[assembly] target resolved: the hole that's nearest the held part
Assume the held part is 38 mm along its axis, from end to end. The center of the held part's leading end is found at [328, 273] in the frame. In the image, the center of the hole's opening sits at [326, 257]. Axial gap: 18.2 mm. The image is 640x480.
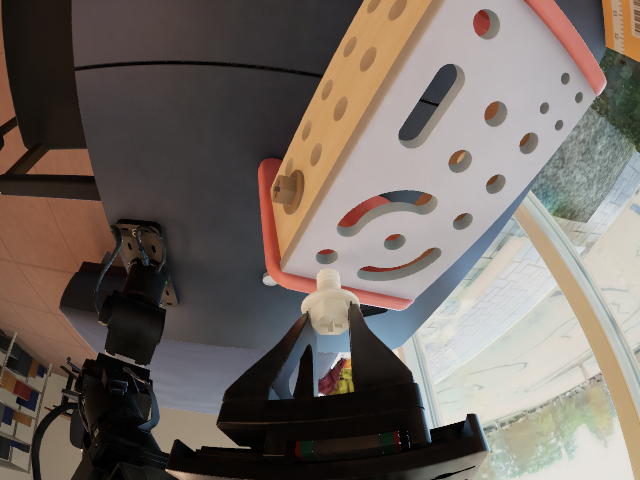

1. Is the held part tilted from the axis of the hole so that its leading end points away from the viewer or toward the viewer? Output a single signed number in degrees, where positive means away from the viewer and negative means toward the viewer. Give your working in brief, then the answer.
If it were straight, the held part would be seen about 52° from end-on
It's seen about 47° from end-on
Its rear end leans 52 - 47 = 5° toward the viewer, so its leading end points away from the viewer
Answer: +5
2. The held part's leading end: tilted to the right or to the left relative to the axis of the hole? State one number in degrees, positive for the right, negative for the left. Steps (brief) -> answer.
Leading end at [328, 273]
30 mm back along its center line: [331, 313]
If it were straight, that would be at [333, 315]
The difference has a component of 1.5 px to the left
At about 1.79 px/mm, that's 1.5 / 1.79 = 0.8 mm
Its rear end leans asin(0.8 / 30) = 2° that way, so its leading end points to the right
Answer: +2
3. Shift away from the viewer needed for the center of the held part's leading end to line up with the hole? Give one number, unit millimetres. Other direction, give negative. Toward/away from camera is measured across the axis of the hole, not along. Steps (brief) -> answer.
Leading end at [328, 273], hole at [326, 257]
Gap along the axis ≈ 18.2 mm
Pushed straight in, it lands at [325, 252]
Its miss has a component of 4.9 px toward the viewer
Scale that way ≈ 0.99 px/mm
Offset = 4.9 / 0.99 = 4.9 mm
Answer: +4.9
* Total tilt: 5°
